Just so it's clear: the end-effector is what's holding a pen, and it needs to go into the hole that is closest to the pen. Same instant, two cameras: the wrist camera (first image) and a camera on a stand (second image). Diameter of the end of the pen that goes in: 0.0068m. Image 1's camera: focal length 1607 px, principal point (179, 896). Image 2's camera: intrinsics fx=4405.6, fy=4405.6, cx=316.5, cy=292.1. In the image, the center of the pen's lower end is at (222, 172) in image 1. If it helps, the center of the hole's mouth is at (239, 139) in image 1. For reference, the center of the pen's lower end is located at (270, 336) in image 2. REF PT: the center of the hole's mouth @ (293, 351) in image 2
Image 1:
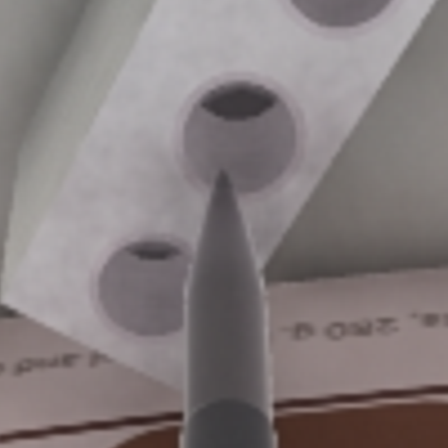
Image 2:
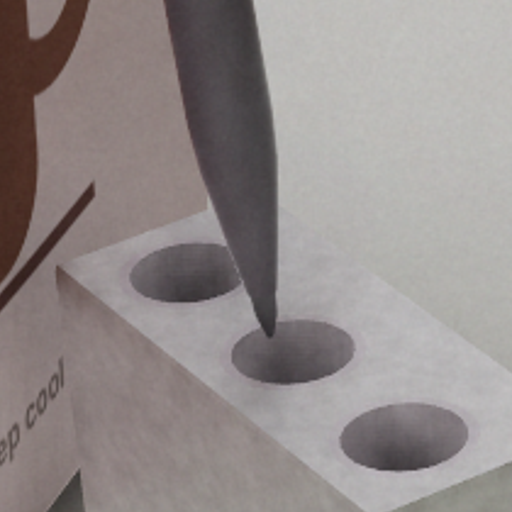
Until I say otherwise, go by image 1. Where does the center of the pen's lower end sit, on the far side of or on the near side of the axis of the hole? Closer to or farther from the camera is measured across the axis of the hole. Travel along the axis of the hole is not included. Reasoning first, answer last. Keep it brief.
Image 1: leading end at (222, 172), hole at (239, 139)
Image 2: leading end at (270, 336), hole at (293, 351)
Let g be the gap along the axis, d the offset away from image 1's camera, and s the offset to the right in image 1
s ≈ -1.8 mm
In image 1 it looks 3.0 mm out along the axis: 0.44 g + 0.9 d + 0.01 s = 3.0
In image 2 it looks 1.7 mm out along the axis: 0.86 g + 0.25 d - 0.44 s = 1.7
Solving: g = 0.1 mm, d = 3.3 mm
=> far side
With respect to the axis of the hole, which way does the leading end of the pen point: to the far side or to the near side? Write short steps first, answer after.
If it were straight, the pen would be seen about 27° from end-on
It's seen about 32° from end-on
Its back end leans 32 - 27 = 5° to the far side, so its leading end points to the near side
=> near side
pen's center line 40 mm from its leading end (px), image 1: (226, 424)
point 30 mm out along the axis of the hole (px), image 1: (243, 299)
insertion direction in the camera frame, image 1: [0.01, -0.78, 0.62]
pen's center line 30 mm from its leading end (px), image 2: (220, 55)
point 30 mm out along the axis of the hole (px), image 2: (266, 72)
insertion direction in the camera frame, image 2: [0.08, 0.86, 0.50]
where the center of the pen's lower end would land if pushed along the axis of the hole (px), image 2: (270, 336)
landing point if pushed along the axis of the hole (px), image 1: (222, 171)
